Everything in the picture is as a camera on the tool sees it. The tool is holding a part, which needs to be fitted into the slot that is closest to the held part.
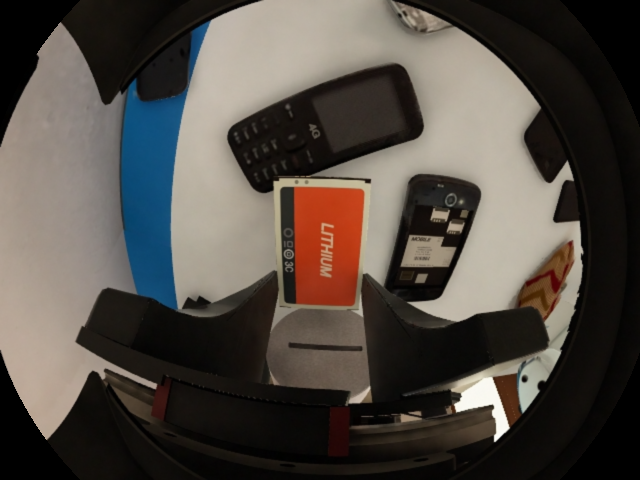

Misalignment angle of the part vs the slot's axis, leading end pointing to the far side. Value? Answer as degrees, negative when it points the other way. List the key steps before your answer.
Leading end at (318, 307)
50 mm back along its center line: (320, 239)
If it were straight, that would be at (322, 248)
The difference has a component of 10.7 px to the far side
At about 0.96 px/mm, that's 10.7 / 0.96 = 11.1 mm
Its back end leans asin(11.1 / 50) = 13° that way, so its leading end points to the near side
Answer: -13

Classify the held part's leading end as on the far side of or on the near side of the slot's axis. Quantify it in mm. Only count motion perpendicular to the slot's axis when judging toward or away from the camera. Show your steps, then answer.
Leading end at (318, 307), slot at (325, 347)
Gap along the axis ≈ 29.6 mm
Pushed straight in, it lands at (317, 331)
Its miss has a component of 15.2 px to the far side
Scale that way ≈ 1.07 px/mm
Offset = 15.2 / 1.07 = 14.2 mm
Answer: 14.2 mm to the far side

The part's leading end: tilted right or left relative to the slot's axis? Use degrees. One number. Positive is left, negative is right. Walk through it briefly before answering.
Leading end at (318, 307)
50 mm back along its center line: (320, 239)
If it were straight, that would be at (322, 248)
The difference has a component of 3.1 px left
At about 1.73 px/mm, that's 3.1 / 1.73 = 1.8 mm
Its back end leans asin(1.8 / 50) = 2° that way, so its leading end points right
Answer: -2

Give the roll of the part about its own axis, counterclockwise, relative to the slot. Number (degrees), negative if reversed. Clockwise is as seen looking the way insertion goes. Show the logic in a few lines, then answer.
Across its leading end, its midline runs from (280, 305) to (357, 308)
Matched to the slot, that would run from (280, 305) to (357, 308)
So it's rolled about 0°
Answer: 0
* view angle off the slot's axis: 31 degrees
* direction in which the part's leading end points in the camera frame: [-0.02, 0.94, 0.34]
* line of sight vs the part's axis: 54 degrees
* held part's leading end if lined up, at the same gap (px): (328, 324)
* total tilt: 13 degrees
